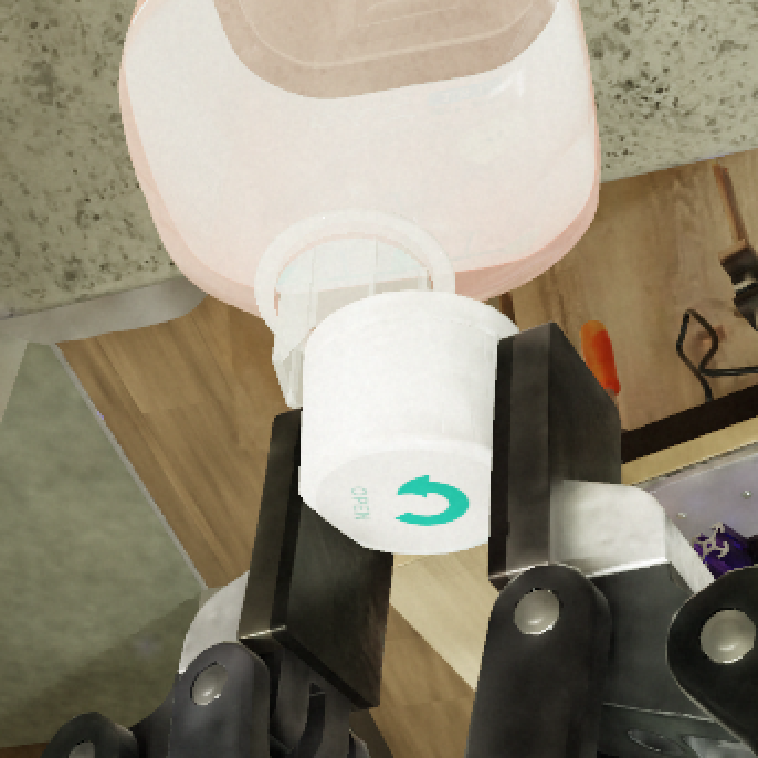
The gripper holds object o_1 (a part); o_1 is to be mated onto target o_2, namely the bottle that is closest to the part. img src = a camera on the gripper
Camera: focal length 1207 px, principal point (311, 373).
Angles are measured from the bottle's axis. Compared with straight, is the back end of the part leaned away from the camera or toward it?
Away from the camera

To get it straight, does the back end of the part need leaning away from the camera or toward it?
Toward the camera

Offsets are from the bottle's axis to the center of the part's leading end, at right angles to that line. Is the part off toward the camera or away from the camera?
toward the camera

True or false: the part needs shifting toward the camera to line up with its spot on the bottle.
False

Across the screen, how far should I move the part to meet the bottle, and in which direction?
8.4 mm to the left

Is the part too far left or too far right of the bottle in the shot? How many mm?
Right, 8.4 mm
